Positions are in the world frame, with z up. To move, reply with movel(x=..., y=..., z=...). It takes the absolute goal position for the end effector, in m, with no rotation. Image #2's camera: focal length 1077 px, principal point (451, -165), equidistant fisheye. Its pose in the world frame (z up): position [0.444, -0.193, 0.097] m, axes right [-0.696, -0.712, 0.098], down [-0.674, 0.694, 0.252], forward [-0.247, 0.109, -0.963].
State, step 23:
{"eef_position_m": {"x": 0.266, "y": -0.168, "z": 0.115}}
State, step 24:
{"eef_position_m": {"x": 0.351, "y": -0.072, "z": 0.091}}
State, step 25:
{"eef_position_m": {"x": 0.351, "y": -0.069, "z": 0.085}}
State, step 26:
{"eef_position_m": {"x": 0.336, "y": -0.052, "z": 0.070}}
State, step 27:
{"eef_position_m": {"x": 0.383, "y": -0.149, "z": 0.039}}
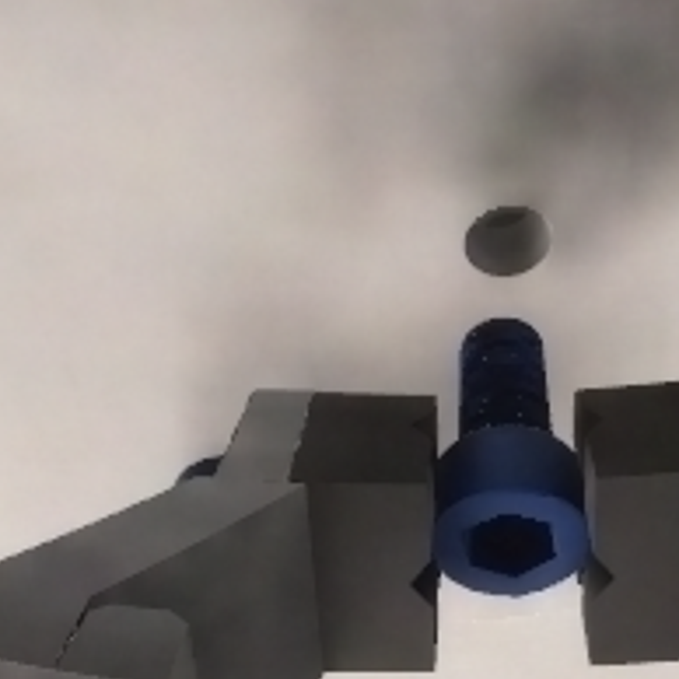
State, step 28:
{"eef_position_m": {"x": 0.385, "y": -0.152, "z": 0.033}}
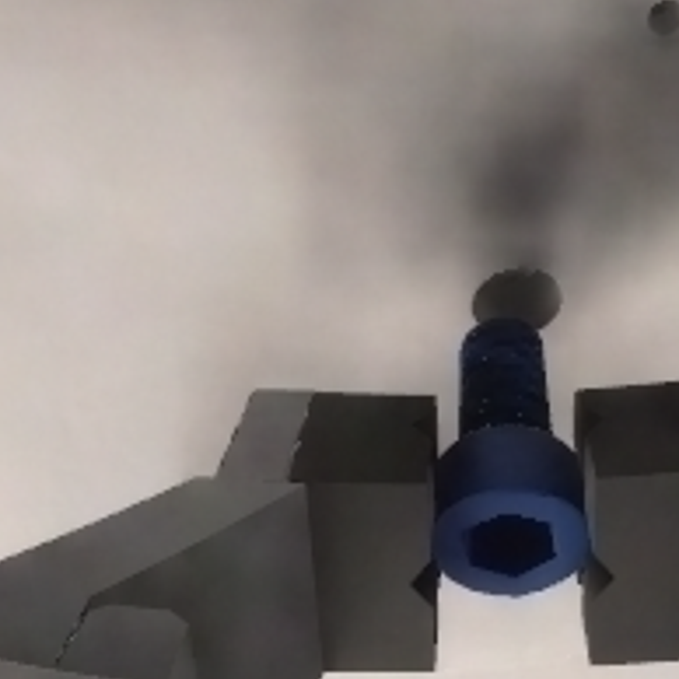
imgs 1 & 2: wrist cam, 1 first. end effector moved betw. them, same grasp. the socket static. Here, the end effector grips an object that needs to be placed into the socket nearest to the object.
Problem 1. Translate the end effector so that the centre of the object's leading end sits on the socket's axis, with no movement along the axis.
movel(x=0.385, y=-0.155, z=0.033)
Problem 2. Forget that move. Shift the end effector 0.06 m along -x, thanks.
movel(x=0.325, y=-0.152, z=0.033)
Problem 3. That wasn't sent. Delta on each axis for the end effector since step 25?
{"x": 0.034, "y": -0.083, "z": -0.052}
